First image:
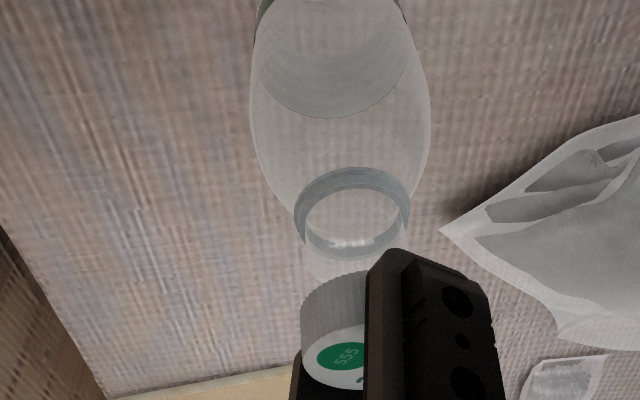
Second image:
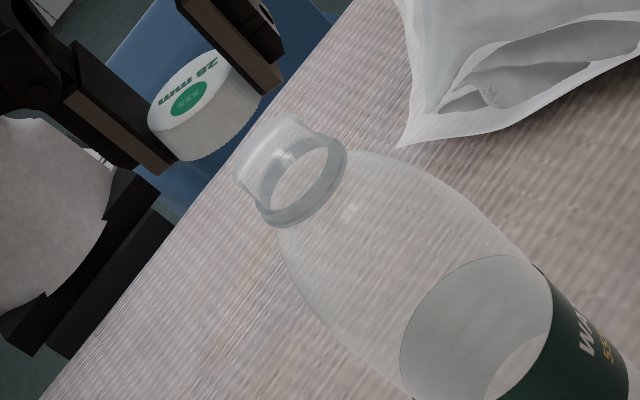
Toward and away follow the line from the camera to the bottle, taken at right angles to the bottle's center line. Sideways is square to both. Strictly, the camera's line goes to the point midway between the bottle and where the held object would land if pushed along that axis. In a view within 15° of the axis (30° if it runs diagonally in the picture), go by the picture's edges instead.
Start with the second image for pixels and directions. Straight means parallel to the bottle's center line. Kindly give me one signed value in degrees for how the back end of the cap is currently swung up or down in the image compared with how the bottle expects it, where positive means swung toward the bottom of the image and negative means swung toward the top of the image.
-4.3°
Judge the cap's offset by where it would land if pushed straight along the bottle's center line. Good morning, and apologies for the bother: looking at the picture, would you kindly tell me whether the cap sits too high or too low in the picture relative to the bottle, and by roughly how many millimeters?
Too low, by 2.5 mm
